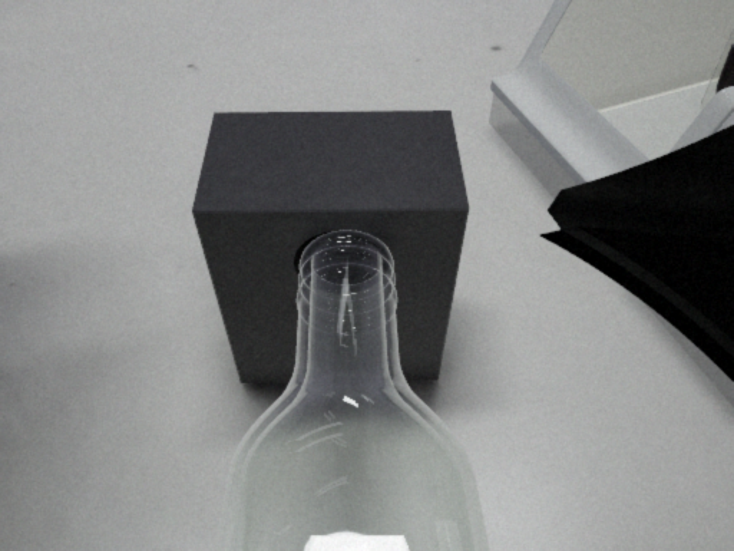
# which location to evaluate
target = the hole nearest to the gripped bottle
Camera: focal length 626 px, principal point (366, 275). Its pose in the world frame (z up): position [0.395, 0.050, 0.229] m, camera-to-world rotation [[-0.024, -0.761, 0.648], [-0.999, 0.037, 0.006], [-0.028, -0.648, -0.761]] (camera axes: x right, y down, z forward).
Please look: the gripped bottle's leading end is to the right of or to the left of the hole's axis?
Right

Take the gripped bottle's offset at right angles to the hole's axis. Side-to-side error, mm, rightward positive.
2 mm

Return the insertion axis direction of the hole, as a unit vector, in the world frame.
[1.00, 0.00, 0.00]

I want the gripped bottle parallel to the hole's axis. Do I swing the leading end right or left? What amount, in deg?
0°

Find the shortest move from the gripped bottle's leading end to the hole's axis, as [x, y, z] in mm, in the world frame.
[0.0, 1.9, -4.6]

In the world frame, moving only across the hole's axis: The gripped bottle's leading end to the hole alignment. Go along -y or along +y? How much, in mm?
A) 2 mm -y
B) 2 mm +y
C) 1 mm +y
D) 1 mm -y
B

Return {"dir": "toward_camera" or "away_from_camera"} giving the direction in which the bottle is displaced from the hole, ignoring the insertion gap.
{"dir": "toward_camera"}

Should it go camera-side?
No.

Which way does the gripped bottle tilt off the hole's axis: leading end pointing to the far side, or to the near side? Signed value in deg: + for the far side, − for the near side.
+1
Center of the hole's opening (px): (341, 264)
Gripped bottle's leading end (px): (346, 260)
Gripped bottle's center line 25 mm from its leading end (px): (347, 323)
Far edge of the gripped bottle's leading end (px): (346, 290)
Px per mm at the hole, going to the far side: 2.0
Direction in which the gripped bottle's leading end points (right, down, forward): [-0.03, -0.75, 0.66]
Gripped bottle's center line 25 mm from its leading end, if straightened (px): (347, 324)
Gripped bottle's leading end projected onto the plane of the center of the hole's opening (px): (346, 254)
